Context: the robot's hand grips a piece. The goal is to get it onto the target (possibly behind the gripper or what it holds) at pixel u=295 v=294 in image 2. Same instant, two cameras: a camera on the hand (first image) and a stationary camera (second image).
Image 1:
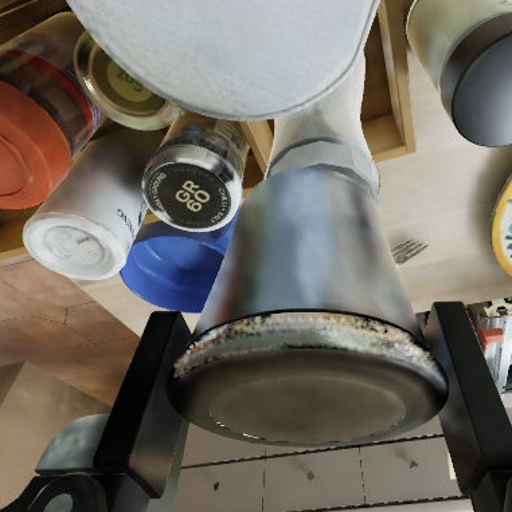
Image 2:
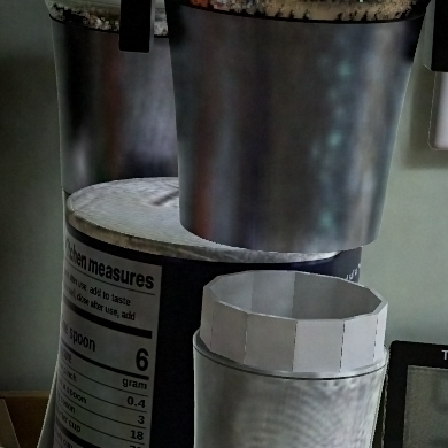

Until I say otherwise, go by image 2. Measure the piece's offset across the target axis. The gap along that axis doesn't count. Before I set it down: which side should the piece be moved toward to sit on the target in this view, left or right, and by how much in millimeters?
Right, 5.2 millimeters
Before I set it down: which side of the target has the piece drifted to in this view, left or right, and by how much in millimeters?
Left, 5.2 millimeters
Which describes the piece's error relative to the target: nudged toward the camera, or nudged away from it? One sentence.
It's nudged away from the camera.
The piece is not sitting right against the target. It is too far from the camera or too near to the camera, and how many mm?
Too far from the camera, by 5.5 mm.
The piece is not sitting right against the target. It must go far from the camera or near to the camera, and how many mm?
Near to the camera, by 5.5 mm.
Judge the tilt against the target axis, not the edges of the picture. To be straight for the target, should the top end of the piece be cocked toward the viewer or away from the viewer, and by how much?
Away from the viewer, 2°
